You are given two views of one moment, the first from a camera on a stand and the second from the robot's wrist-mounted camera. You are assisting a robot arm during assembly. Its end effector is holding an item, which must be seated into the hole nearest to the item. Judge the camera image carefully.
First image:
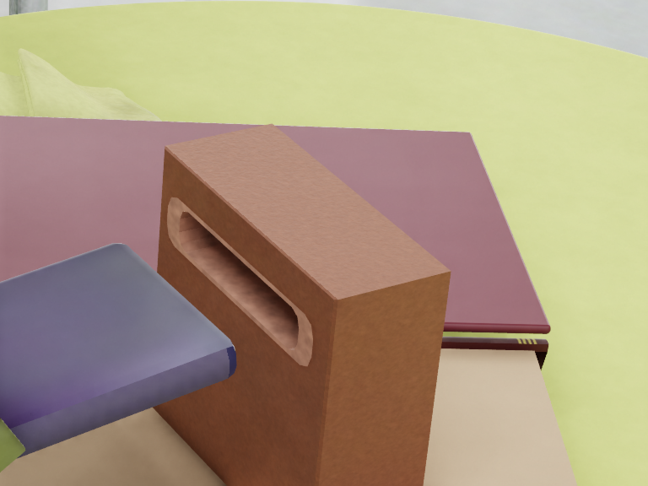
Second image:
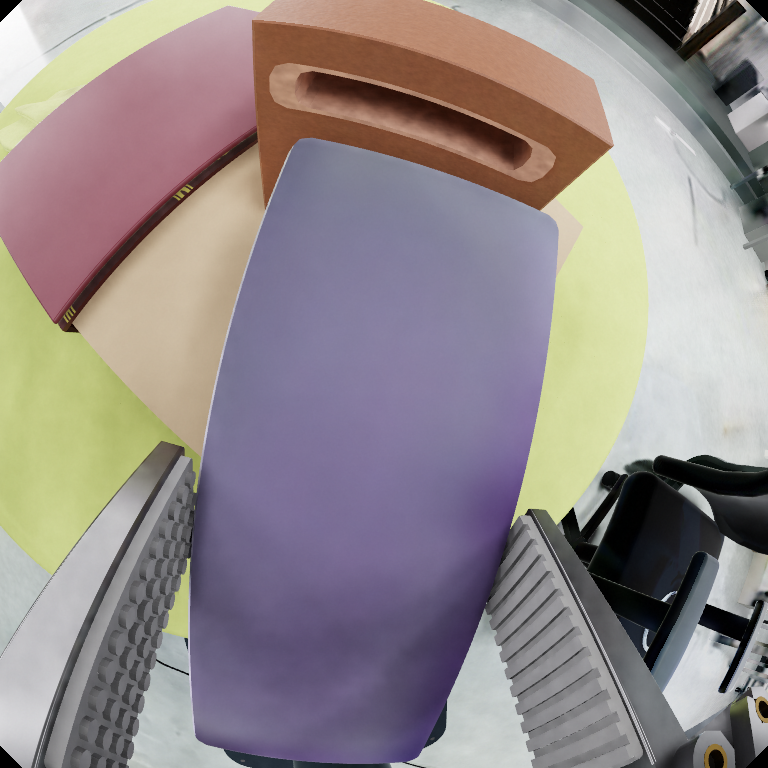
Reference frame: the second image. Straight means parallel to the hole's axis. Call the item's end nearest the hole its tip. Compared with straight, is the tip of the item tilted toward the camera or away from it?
The tip is tilted 6° toward the camera.

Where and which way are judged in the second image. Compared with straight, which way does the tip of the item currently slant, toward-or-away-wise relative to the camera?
Toward the camera

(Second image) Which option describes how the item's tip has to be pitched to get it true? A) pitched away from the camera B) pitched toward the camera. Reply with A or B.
A

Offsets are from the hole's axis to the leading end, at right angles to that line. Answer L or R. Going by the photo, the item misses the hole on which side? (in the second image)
R

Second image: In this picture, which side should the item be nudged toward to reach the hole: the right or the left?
It should be nudged toward the left.

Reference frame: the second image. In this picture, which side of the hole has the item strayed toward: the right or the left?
It has strayed toward the right.
